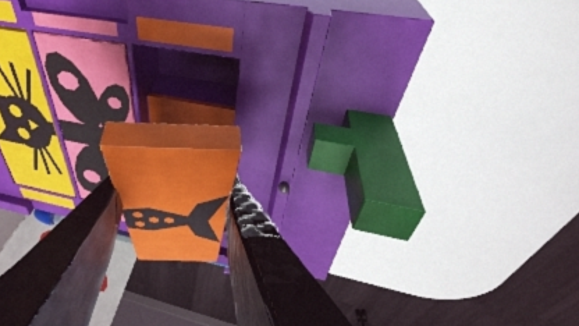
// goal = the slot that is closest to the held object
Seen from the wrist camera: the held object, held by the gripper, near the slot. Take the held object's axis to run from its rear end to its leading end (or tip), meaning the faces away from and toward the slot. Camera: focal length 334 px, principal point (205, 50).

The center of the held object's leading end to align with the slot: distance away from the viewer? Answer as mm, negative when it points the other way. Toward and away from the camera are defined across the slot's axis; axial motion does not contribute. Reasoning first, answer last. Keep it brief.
Leading end at (176, 199), slot at (185, 154)
Gap along the axis ≈ 17.1 mm
Pushed straight in, it lands at (189, 160)
Its miss has a component of 4.4 px away from the viewer
Scale that way ≈ 1.69 px/mm
Offset = 4.4 / 1.69 = 2.6 mm
Final answer: -2.6
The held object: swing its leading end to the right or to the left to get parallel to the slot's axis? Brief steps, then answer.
Leading end at (176, 199)
10 mm back along its center line: (174, 230)
If it were straight, that would be at (167, 226)
The difference has a component of 7.8 px to the right
At about 3.09 px/mm, that's 7.8 / 3.09 = 2.5 mm
Its rear end leans asin(2.5 / 10) = 14° that way, so its leading end points to the left
Final answer: right
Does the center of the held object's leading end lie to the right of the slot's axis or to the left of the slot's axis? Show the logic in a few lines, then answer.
Leading end at (176, 199), slot at (185, 154)
Gap along the axis ≈ 17.1 mm
Pushed straight in, it lands at (189, 160)
Its miss has a component of 5.5 px to the right
Scale that way ≈ 2.58 px/mm
Offset = 5.5 / 2.58 = 2.1 mm
Final answer: right
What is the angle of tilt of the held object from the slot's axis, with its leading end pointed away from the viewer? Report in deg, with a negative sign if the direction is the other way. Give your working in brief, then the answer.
If it were straight, the held object would be seen about 58° from end-on
It's seen about 68° from end-on
Its rear end leans 68 - 58 = 10° away from the viewer, so its leading end points toward the viewer
Final answer: -10
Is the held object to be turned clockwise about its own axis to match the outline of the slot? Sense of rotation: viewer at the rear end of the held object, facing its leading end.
no
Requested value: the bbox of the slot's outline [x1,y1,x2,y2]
[130, 43, 241, 233]
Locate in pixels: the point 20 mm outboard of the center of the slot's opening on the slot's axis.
(169, 200)
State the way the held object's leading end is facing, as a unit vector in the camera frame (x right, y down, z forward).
[0.01, -0.69, 0.73]
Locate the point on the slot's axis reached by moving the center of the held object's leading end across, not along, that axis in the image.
(172, 192)
